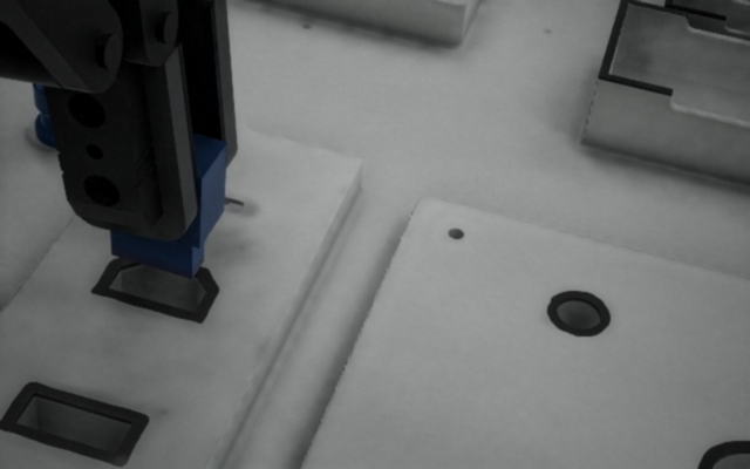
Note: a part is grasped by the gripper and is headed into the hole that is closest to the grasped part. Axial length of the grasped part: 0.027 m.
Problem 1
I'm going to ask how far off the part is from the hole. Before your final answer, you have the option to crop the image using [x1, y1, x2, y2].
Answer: [60, 190, 270, 400]
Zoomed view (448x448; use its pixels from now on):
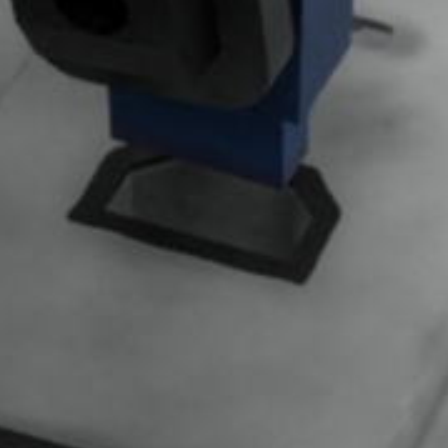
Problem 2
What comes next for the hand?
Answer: It's lined up and straight, so guide it straight in.
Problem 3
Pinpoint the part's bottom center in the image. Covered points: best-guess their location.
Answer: (214,138)
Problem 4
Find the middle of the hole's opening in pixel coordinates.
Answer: (218,200)
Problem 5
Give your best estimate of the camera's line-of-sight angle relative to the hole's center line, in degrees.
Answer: 46 degrees
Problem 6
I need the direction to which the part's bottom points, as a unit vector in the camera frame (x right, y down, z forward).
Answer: [-0.11, 0.75, 0.66]
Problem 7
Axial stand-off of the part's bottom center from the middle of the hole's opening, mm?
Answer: 8.1 mm
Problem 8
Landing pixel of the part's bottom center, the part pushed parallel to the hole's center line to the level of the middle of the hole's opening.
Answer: (216,202)
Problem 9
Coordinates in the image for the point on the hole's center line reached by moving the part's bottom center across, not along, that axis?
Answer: (215,136)
